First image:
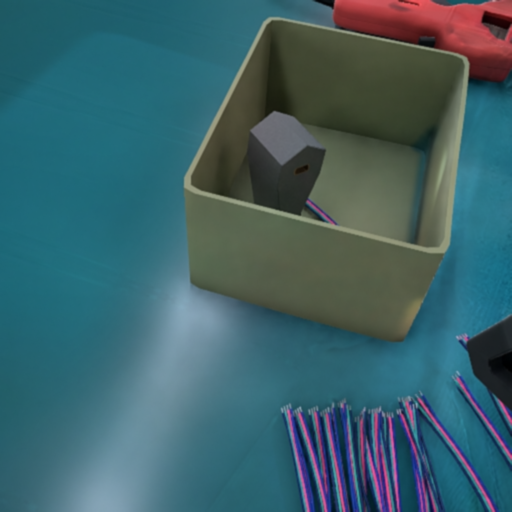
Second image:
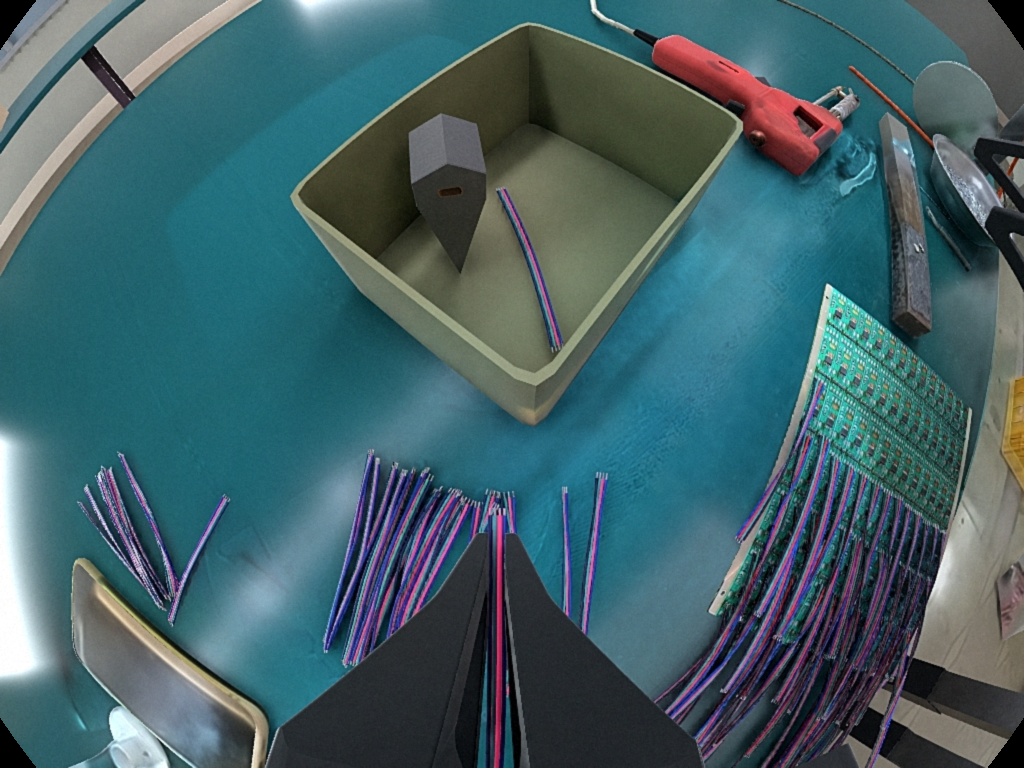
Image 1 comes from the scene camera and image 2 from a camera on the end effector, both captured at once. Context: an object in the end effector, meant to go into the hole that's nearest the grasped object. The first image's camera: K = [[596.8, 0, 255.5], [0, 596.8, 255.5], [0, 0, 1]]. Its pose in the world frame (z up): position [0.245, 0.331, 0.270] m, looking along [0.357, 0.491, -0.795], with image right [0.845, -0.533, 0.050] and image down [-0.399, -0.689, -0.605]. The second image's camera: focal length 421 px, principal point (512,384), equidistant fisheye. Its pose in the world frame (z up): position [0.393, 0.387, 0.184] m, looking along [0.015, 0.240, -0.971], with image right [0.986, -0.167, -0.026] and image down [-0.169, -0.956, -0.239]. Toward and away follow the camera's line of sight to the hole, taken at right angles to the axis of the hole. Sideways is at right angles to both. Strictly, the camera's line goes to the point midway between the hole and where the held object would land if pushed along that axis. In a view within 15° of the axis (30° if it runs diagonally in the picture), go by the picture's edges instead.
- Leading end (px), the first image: (460,335)
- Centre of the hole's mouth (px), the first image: (301,169)
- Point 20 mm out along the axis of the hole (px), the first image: (325,195)
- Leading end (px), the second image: (497,508)
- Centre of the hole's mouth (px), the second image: (450,191)
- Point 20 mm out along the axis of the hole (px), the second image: (456,234)
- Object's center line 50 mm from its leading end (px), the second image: (492,686)
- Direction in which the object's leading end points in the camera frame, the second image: [0.02, -0.90, 0.43]
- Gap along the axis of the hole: 109.4 mm
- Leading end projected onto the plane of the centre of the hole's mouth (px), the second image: (449,186)
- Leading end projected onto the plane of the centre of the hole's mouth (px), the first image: (302,165)

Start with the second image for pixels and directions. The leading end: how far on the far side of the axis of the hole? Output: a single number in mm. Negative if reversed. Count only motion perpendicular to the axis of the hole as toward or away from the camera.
-2.8

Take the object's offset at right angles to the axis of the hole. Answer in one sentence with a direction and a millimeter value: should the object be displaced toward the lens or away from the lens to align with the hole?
It should be displaced 2.8 mm away from the lens.

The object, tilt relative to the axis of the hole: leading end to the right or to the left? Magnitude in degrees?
Right, 11°

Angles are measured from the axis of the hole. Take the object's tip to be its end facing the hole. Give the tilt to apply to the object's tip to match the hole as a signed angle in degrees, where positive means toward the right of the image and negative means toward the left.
-11°

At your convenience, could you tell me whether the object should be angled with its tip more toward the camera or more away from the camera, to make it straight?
Toward

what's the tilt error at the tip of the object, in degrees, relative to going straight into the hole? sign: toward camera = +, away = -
-11°

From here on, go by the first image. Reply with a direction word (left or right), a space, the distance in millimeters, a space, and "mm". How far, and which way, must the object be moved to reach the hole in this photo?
left 1.7 mm

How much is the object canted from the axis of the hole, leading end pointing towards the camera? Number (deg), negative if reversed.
-16

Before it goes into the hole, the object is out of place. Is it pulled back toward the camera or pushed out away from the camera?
Pulled back

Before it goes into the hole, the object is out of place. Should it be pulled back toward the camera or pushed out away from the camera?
Pushed out
